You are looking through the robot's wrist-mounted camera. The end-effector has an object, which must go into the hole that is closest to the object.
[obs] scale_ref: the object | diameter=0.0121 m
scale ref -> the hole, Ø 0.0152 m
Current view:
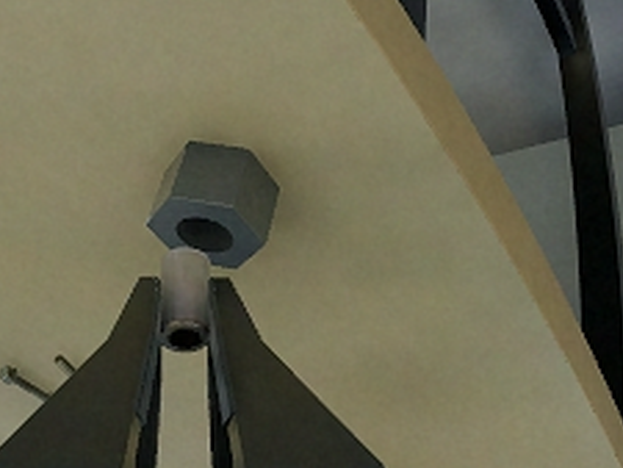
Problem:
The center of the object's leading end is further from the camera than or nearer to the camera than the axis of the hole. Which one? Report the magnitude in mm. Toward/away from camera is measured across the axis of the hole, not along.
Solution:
nearer, 5.1 mm
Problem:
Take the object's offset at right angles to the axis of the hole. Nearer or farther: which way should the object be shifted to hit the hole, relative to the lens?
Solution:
Farther
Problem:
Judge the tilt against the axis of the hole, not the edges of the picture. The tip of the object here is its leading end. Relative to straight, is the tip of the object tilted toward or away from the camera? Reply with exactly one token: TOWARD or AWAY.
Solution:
AWAY
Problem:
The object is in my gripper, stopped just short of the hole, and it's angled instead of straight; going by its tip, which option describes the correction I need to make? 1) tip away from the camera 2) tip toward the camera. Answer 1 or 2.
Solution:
2
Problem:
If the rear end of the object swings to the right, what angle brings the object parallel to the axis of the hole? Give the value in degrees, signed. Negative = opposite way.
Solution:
-13
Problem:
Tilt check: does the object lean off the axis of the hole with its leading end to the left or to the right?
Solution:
left
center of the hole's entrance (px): (204, 235)
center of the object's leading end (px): (185, 262)
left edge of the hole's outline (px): (175, 226)
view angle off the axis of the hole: 56 degrees
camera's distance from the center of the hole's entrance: 19.1 cm
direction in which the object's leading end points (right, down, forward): [0.00, -0.69, 0.72]
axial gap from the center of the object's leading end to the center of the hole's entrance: 12.5 mm
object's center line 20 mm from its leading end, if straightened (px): (162, 334)
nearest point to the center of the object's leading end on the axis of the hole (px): (192, 276)
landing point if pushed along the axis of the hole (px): (198, 221)
